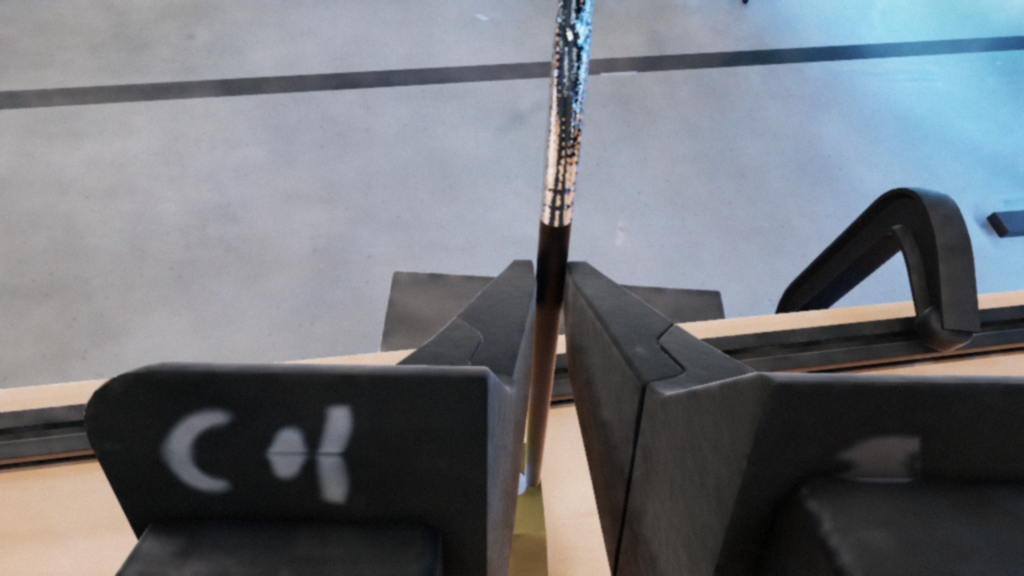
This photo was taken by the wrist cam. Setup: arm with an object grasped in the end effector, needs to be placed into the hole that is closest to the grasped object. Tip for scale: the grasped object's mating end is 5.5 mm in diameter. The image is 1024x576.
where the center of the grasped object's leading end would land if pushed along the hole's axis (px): [532, 485]

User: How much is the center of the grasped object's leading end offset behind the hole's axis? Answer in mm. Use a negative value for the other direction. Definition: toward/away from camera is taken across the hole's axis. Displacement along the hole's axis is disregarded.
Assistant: -1.4
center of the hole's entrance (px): [512, 483]
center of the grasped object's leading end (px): [532, 481]
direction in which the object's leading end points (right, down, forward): [-0.02, 0.72, 0.70]

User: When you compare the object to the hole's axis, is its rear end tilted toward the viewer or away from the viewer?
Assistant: toward

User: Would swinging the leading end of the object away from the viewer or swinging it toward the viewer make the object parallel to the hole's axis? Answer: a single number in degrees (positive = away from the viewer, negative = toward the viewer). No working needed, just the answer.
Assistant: -1.9
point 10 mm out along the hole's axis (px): [510, 467]
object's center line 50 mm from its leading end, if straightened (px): [524, 385]
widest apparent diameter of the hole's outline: 28 px
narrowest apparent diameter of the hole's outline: 26 px
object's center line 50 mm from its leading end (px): [540, 390]
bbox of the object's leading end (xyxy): [524, 474, 539, 489]
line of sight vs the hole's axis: 27.4°
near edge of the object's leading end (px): [532, 489]
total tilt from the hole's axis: 4.7°
